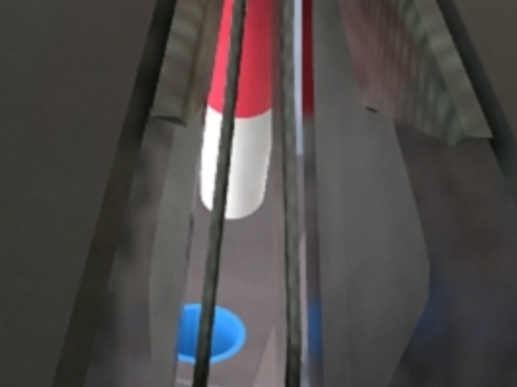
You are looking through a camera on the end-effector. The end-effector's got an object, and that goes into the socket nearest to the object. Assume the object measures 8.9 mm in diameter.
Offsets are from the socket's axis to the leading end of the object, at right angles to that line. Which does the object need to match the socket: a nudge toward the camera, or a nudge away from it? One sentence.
It needs a nudge toward the camera.
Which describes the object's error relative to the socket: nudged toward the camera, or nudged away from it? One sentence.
It's nudged away from the camera.
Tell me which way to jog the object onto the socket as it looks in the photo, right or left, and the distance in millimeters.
Left, 2.5 millimeters
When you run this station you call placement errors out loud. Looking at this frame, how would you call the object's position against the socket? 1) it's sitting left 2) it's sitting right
2
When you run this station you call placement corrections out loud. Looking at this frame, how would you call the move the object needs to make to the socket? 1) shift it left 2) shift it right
1
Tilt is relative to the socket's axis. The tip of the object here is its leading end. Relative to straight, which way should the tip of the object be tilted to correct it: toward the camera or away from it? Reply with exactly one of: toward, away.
toward
